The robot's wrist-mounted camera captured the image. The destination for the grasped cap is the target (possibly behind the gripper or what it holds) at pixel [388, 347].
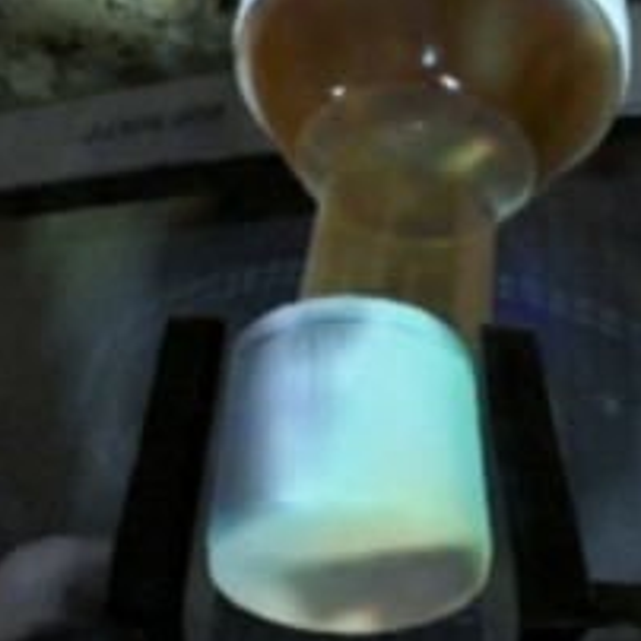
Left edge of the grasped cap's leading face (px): (224, 368)
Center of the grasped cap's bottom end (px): (350, 375)
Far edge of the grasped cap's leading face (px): (343, 443)
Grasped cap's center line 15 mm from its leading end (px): (348, 491)
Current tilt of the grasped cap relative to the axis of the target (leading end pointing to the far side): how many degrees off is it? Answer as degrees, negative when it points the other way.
4
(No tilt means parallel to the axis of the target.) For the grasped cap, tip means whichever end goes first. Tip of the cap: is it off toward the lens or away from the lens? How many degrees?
Away from the lens, 4°
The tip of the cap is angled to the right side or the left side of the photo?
It is angled to the left side.
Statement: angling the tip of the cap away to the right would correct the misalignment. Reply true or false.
true
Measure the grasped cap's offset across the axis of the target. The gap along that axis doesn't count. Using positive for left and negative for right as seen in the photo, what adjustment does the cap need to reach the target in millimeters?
-4.2 mm
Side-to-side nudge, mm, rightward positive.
4.2 mm
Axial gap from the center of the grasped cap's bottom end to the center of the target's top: 4.9 mm
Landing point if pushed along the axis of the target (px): (355, 340)
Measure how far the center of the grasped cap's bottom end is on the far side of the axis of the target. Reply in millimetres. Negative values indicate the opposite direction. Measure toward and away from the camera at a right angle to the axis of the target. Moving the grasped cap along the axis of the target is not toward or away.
-0.4
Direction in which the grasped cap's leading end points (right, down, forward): [0.02, -0.64, 0.77]
